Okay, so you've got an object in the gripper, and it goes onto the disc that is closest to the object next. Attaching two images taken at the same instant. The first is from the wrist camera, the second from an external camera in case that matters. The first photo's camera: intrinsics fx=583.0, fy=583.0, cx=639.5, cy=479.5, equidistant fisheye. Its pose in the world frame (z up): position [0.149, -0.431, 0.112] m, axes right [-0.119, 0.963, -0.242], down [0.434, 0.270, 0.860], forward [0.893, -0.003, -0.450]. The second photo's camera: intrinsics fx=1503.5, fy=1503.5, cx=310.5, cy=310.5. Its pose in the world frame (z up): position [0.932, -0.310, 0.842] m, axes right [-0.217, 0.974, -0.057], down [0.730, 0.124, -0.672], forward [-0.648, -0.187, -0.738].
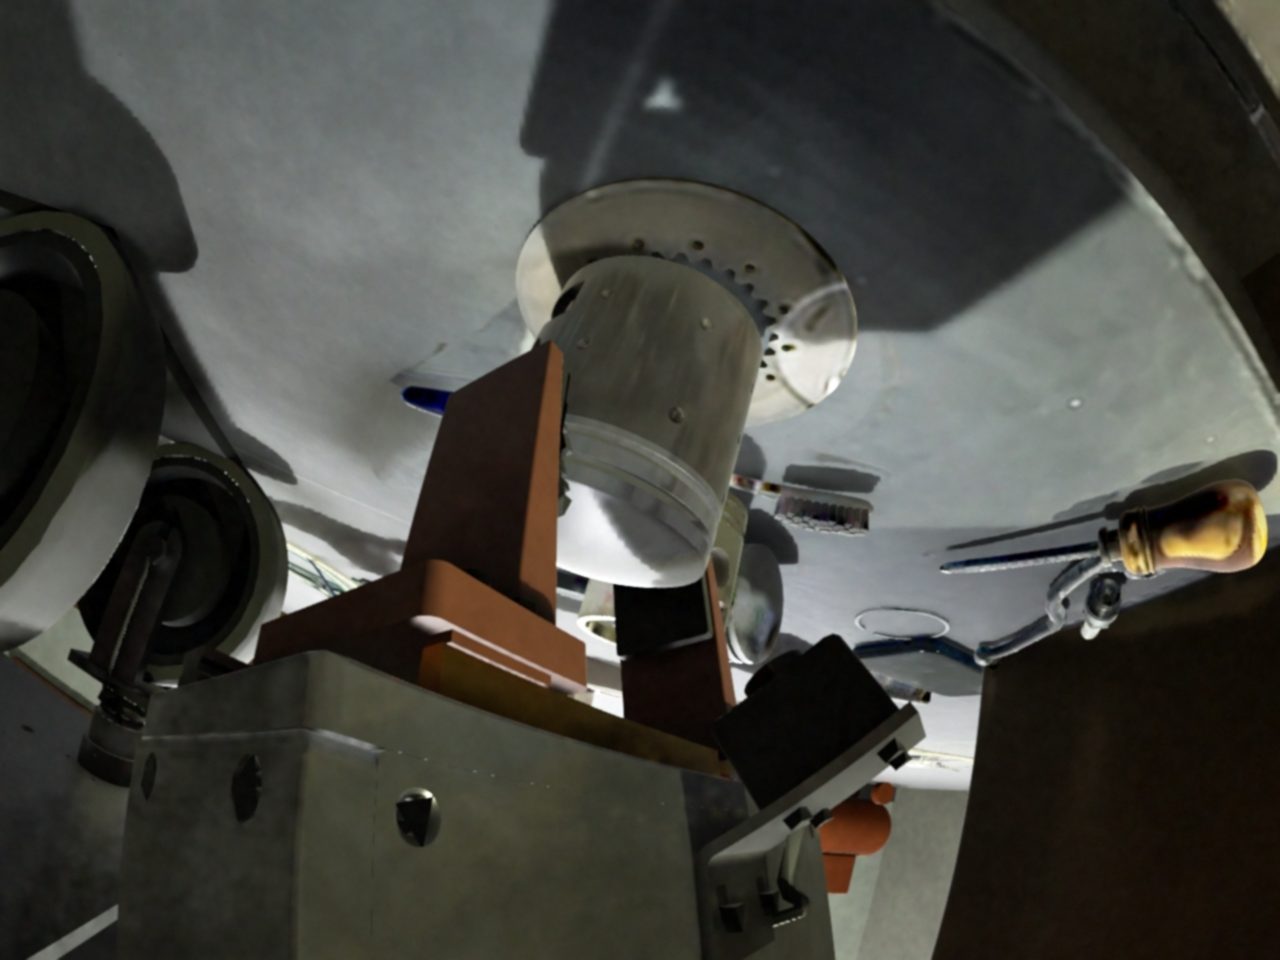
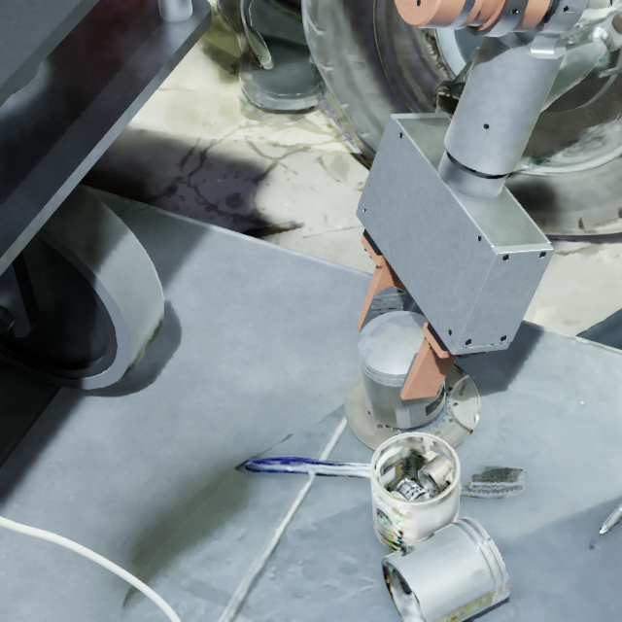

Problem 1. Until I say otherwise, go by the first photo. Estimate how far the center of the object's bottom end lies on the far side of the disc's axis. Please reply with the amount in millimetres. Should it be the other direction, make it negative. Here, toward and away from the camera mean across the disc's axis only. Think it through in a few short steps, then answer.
The first photo: leading end at (658,336), disc at (680,328)
The second photo: leading end at (405,396), disc at (412,404)
Let g be the gap along the axis, d the offset away from the first photo's camera, and s the offset to the right in the first photo
s ≈ -5.1 mm
In the first photo it looks 3.7 mm out along the axis: 0.74 g + 0.67 d + 0.01 s = 3.7
In the second photo it looks 5.7 mm out along the axis: 0.62 g - 0.76 d - 0.17 s = 5.7
Solving: g = 6.2 mm, d = -1.3 mm
Answer: -1.3

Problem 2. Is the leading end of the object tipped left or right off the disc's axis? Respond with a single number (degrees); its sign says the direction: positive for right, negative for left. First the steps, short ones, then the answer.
Leading end at (658,336)
50 mm back along its center line: (596,497)
If it were straight, that would be at (608,498)
The difference has a component of 12.1 px left
At about 4.39 px/mm, that's 12.1 / 4.39 = 2.8 mm
Its back end leans asin(2.8 / 50) = 3° that way, so its leading end points right
Answer: 3

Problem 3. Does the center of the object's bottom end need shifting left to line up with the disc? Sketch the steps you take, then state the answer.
Leading end at (658,336), disc at (680,328)
Gap along the axis ≈ 6.2 mm
Pushed straight on, it lands at (663,320)
Its miss has a component of 18.5 px left
Scale that way ≈ 3.61 px/mm
Offset = 18.5 / 3.61 = 5.1 mm
Answer: No

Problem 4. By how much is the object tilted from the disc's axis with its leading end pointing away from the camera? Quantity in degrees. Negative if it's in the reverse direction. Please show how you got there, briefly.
If it were straight, the object would be seen about 49° from end-on
It's seen about 51° from end-on
Its back end leans 51 - 49 = 2° away from the camera, so its leading end points toward the camera
Answer: -2
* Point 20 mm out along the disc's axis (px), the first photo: (664,383)
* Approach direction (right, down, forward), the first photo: [0.24, -0.86, 0.45]
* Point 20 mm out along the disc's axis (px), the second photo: (411,386)
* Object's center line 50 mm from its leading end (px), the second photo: (400,351)
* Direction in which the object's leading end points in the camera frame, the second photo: [0.12, 0.66, 0.74]
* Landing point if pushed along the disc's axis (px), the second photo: (405,401)

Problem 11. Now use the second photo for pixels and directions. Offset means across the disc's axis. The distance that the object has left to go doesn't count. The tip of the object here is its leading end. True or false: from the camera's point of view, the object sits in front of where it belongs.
False
